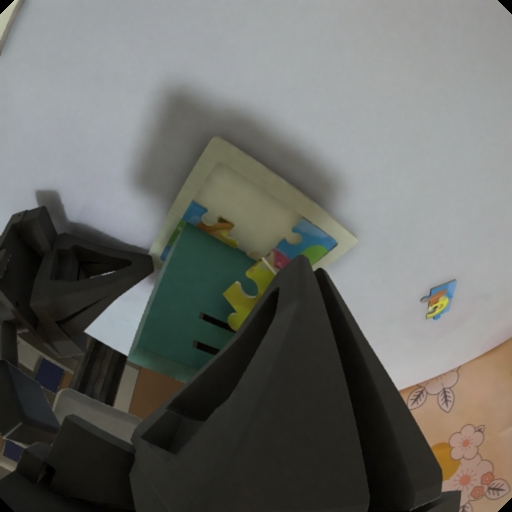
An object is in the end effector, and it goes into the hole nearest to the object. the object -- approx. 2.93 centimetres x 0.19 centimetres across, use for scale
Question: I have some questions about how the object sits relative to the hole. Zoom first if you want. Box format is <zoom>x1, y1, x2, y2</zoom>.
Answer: <zoom>180, 270, 280, 370</zoom>
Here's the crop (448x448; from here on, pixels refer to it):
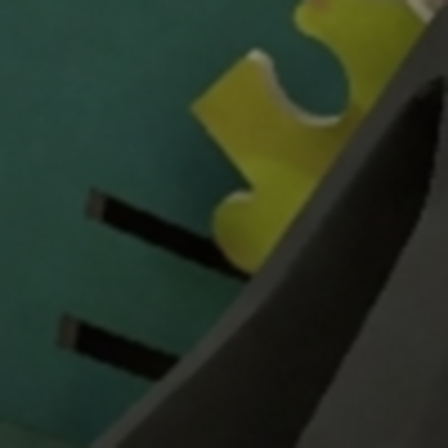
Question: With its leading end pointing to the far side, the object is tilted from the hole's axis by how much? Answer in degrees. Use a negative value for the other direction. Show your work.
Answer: Leading end at (230, 251)
10 mm back along its center line: (282, 214)
If it were straight, that would be at (281, 215)
The difference has a component of 0.9 px to the far side
At about 6.95 px/mm, that's 0.9 / 6.95 = 0.1 mm
Its rear end leans asin(0.1 / 10) = 1° that way, so its leading end points to the near side
Answer: -1
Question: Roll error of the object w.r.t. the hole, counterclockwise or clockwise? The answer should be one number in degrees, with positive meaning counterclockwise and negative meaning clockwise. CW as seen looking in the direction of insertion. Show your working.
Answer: Across its leading end, its midline runs from (210, 226) to (250, 275)
Matched to the hole, that would run from (204, 239) to (256, 261)
So it's rolled about 34° clockwise
Answer: -34
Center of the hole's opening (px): (225, 260)
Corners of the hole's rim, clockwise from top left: (106, 195), (338, 292), (336, 317), (100, 221)
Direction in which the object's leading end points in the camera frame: [-0.60, 0.57, 0.56]
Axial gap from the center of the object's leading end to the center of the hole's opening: 1.2 mm
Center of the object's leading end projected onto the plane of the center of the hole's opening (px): (225, 255)
